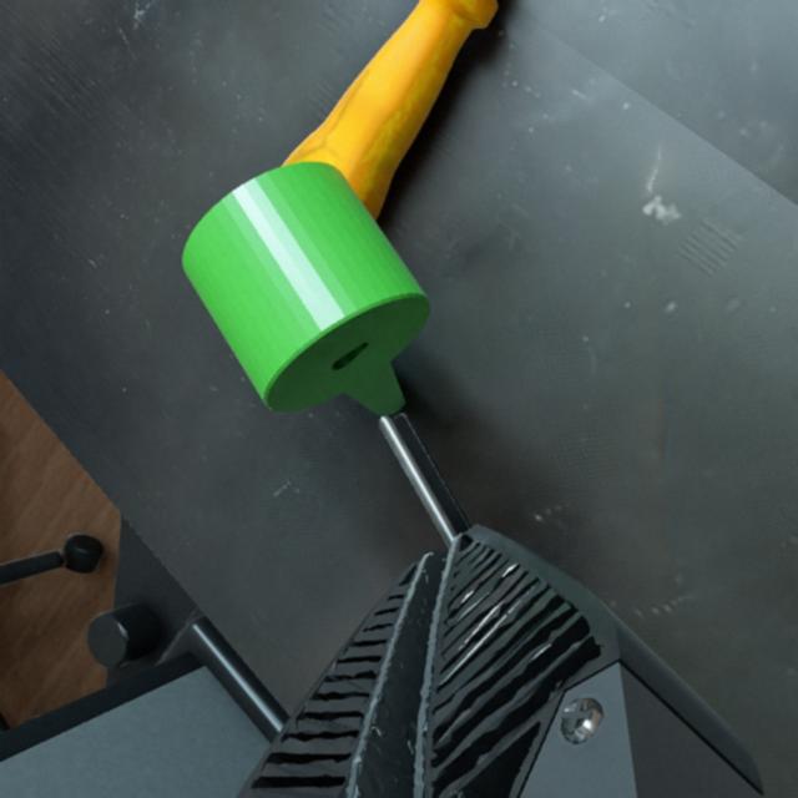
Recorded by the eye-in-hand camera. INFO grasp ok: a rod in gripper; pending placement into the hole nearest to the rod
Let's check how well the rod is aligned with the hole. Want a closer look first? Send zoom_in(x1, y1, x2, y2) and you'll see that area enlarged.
zoom_in(210, 260, 570, 620)
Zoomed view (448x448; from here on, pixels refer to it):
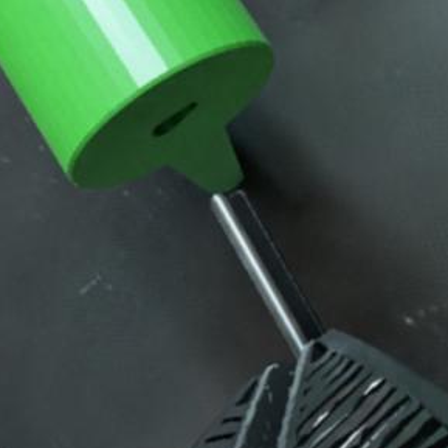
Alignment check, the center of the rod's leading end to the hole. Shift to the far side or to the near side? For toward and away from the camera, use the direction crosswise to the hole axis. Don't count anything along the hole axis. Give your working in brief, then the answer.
Leading end at (223, 191), hole at (175, 120)
Gap along the axis ≈ 15.2 mm
Pushed straight in, it lands at (166, 102)
Its miss has a component of 20.5 px to the near side
Scale that way ≈ 2.23 px/mm
Offset = 20.5 / 2.23 = 9.2 mm
=> far side
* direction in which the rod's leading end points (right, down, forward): [-0.48, -0.84, 0.24]
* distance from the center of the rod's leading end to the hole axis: 9.2 mm
